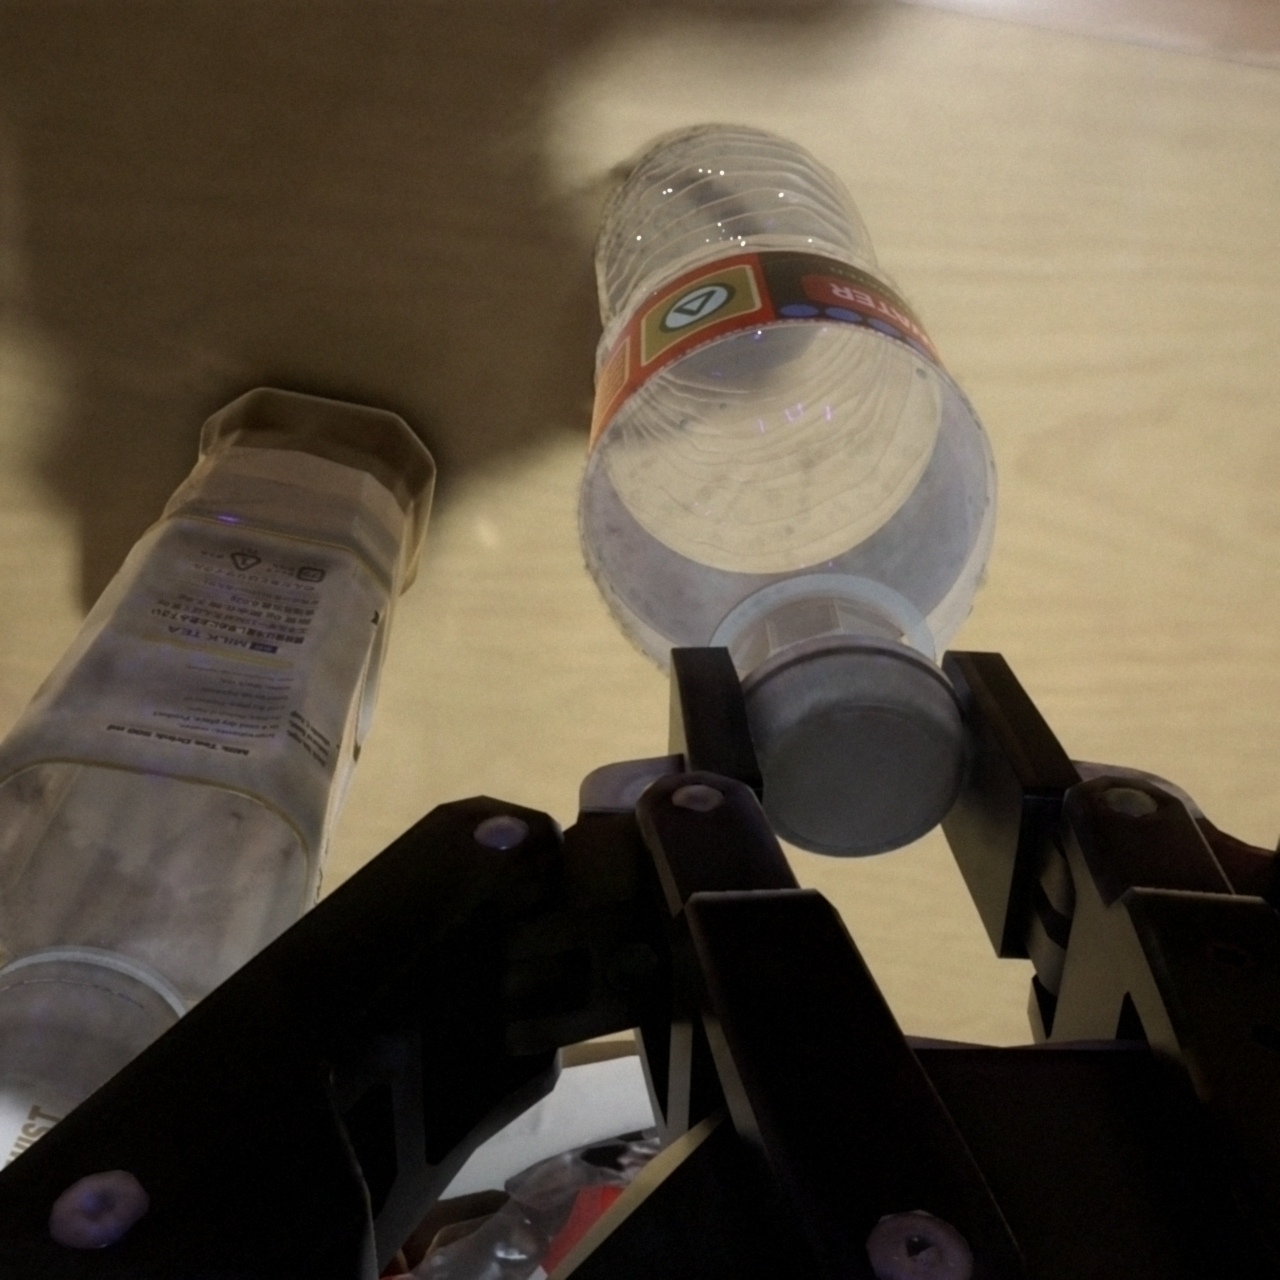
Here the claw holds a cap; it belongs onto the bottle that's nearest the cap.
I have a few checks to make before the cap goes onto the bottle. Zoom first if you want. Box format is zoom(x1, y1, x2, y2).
zoom(630, 480, 1000, 850)
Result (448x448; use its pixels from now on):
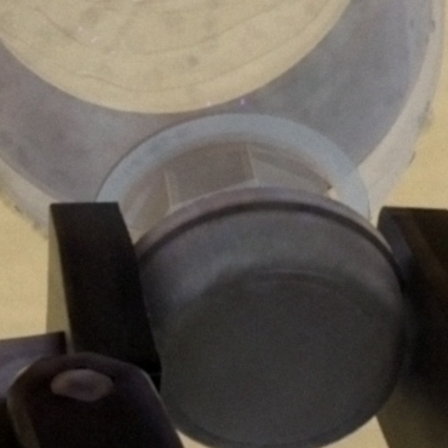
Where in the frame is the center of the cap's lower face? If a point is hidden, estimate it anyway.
(253, 299)
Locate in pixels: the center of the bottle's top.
(244, 274)
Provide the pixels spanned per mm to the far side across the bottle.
7.5
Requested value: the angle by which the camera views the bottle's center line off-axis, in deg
37
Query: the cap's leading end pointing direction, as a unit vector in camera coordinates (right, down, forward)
[-0.01, -0.52, 0.85]
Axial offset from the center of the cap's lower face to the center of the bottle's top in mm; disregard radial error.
7.5 mm
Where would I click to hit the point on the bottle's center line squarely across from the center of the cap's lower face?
(254, 316)
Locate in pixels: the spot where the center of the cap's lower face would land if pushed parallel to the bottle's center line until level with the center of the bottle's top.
(244, 257)
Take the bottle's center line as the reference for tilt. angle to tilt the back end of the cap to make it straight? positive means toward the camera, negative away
-2°
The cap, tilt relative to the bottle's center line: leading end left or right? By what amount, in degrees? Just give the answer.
1° left
